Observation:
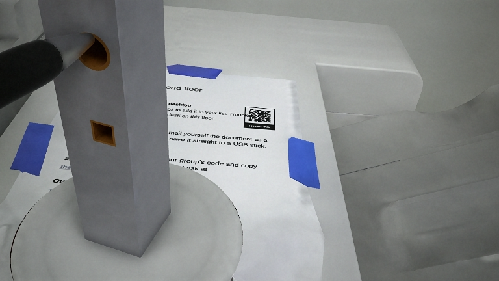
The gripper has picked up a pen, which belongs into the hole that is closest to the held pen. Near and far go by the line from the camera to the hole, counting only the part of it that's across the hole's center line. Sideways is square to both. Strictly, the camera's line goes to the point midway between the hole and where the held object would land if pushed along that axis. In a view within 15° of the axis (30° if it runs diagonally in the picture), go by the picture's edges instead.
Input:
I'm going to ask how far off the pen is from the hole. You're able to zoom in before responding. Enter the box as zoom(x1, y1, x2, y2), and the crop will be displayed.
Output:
zoom(10, 0, 150, 140)
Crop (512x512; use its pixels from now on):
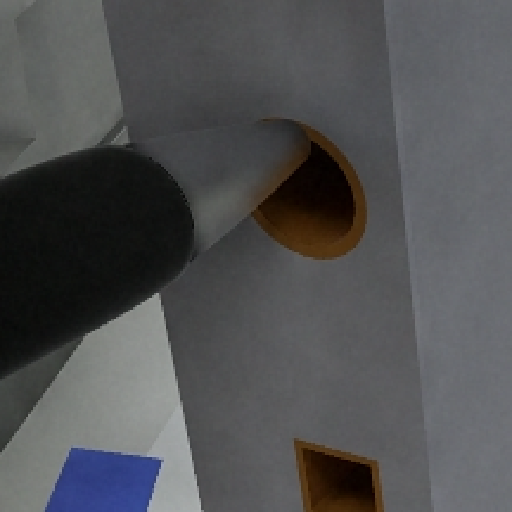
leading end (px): [291, 141]
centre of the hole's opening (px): [299, 190]
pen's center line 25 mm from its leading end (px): [65, 247]
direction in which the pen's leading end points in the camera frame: [0.30, -0.45, 0.84]
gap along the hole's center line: 0.000 m
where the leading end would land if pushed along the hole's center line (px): [293, 139]

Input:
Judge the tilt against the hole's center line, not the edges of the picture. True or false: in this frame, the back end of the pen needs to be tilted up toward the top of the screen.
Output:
False

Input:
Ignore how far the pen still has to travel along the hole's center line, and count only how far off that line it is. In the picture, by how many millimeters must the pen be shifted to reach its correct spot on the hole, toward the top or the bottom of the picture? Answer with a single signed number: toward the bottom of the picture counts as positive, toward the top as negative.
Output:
+3 mm

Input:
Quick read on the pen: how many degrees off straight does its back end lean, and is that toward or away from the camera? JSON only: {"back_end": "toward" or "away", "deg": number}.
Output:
{"back_end": "toward", "deg": 4.3}

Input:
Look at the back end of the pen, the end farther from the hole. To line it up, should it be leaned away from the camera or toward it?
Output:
Away

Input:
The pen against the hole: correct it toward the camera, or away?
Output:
away

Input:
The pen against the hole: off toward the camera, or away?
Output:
toward the camera
